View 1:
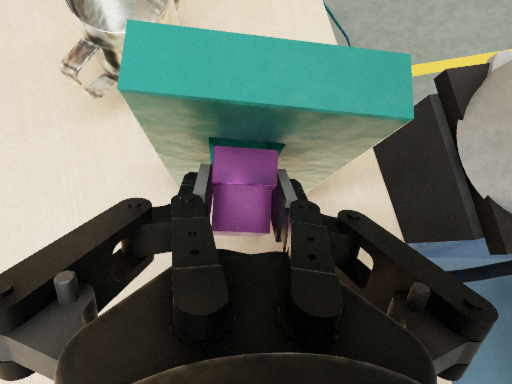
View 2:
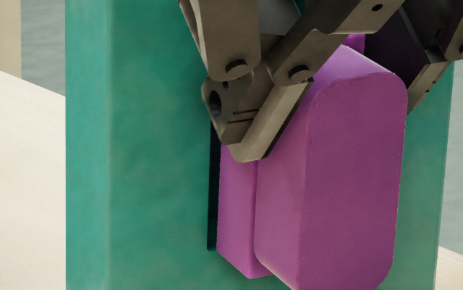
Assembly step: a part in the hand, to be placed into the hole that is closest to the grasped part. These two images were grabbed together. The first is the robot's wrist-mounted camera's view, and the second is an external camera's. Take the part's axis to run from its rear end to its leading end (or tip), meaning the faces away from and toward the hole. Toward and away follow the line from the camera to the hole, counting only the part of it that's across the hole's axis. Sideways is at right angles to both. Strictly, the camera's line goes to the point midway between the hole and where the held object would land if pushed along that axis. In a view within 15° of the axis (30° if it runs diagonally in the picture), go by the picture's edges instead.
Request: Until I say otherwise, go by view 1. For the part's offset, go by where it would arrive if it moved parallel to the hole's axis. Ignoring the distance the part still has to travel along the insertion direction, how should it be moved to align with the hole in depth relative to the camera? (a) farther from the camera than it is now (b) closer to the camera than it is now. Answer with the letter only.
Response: b
